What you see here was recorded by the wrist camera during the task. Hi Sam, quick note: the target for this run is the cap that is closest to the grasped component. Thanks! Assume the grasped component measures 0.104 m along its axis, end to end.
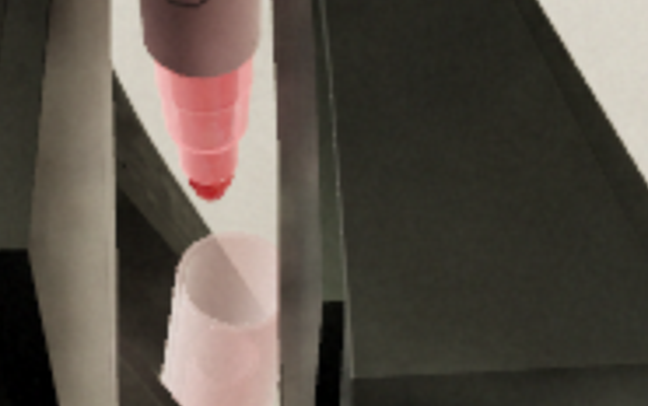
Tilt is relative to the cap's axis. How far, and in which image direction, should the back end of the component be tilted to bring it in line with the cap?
6° to the right

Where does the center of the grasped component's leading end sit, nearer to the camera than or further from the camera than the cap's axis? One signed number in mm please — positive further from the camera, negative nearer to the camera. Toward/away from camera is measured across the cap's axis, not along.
6.5

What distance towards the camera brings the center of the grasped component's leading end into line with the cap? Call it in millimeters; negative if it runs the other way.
6.5

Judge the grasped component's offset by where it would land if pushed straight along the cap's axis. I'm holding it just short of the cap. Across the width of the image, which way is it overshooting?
To the left.

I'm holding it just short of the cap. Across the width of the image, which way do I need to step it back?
To the right.
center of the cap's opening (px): (236, 280)
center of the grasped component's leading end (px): (209, 197)
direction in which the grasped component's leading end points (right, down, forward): [0.00, 0.58, 0.82]
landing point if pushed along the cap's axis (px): (205, 223)
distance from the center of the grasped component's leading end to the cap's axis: 7.7 mm
